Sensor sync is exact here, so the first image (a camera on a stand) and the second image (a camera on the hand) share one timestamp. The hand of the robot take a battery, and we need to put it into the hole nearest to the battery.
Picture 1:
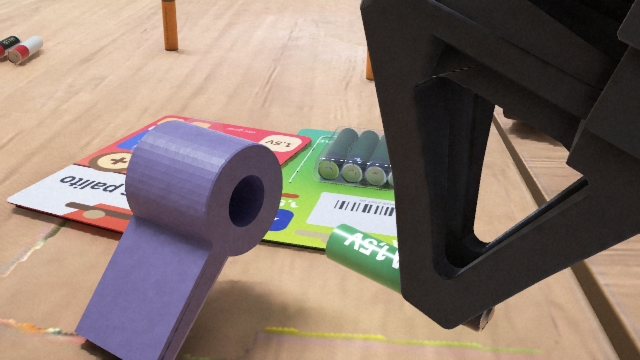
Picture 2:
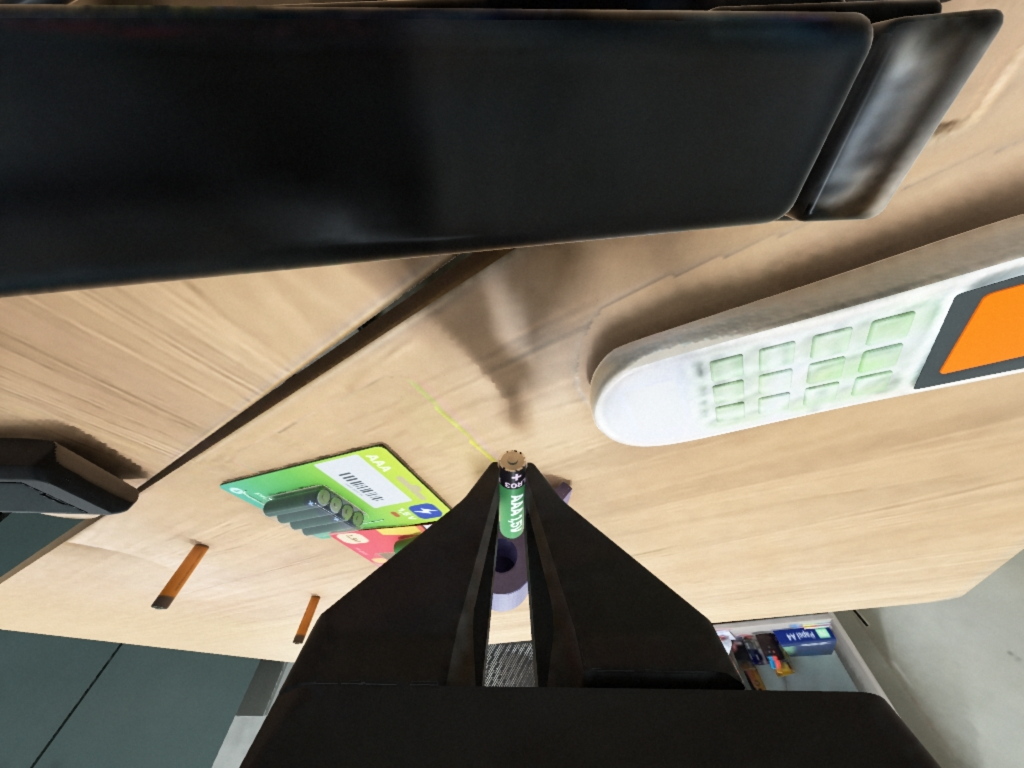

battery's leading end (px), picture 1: (335, 240)
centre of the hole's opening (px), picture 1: (247, 201)
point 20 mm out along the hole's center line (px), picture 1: (301, 220)
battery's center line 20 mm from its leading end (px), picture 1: (401, 272)
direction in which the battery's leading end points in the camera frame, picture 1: [-0.81, -0.35, 0.47]
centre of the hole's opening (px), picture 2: (501, 554)
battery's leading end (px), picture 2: (511, 527)
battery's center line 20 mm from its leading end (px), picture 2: (512, 500)
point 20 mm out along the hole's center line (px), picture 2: (501, 539)
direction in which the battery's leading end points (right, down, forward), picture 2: [-0.01, 0.81, 0.59]
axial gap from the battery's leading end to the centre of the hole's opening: 34.6 mm
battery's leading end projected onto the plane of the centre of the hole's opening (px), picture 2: (510, 555)
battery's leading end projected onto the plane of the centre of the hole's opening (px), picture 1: (236, 205)

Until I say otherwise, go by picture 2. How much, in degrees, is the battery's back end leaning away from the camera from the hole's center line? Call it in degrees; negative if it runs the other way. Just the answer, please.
6

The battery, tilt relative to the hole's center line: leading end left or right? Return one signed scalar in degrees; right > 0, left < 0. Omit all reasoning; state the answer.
0

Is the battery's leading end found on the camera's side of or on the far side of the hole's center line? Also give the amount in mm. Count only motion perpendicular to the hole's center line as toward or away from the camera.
0.5 mm to the camera's side
